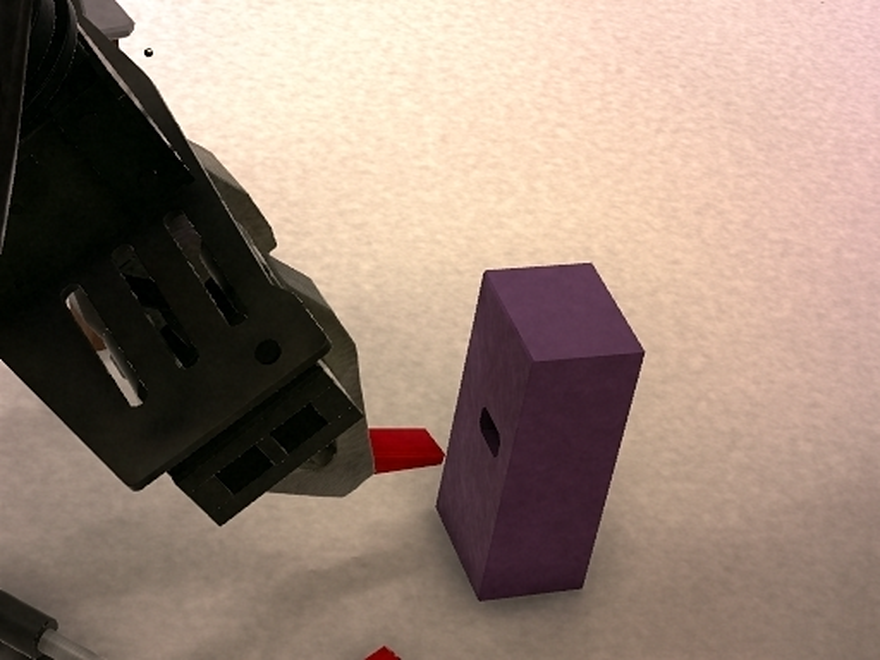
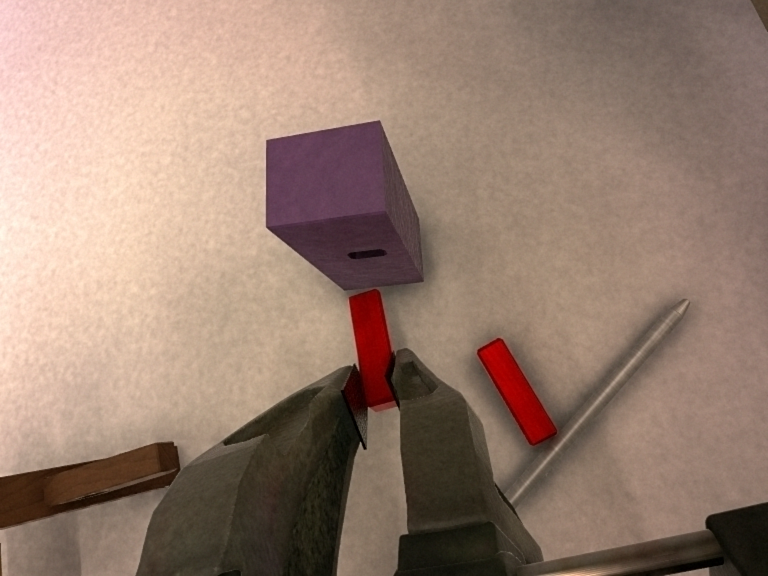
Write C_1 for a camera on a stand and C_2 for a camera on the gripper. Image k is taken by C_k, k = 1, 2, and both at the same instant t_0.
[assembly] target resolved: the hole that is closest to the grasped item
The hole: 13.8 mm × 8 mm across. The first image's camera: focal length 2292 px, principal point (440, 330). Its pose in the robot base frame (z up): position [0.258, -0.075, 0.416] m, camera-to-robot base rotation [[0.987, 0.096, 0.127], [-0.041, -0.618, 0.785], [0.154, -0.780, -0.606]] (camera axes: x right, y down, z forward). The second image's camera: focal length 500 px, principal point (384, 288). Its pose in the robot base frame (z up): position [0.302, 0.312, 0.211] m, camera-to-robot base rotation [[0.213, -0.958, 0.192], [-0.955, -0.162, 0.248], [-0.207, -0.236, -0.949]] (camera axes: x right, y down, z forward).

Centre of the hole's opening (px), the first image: (489, 432)
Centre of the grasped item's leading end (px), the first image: (435, 446)
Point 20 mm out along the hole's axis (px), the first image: (415, 439)
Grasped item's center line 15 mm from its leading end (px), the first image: (386, 450)
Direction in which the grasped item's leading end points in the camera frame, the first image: [0.82, -0.03, 0.58]
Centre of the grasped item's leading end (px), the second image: (363, 293)
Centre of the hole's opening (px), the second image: (367, 254)
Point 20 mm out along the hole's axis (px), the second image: (370, 309)
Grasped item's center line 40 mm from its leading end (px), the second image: (385, 400)
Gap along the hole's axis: 12.4 mm
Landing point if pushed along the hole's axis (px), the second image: (362, 260)
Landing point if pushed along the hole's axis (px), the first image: (481, 441)
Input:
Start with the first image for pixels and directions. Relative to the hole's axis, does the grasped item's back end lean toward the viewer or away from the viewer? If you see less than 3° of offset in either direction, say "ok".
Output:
Toward
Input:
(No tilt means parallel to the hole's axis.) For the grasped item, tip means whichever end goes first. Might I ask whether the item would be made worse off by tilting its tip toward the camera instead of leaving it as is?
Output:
No
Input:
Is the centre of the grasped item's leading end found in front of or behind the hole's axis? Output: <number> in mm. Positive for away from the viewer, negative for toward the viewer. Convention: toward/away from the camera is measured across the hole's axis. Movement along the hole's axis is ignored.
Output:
7.0
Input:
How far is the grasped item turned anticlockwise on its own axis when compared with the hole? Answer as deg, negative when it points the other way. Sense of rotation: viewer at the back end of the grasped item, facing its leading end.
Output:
2
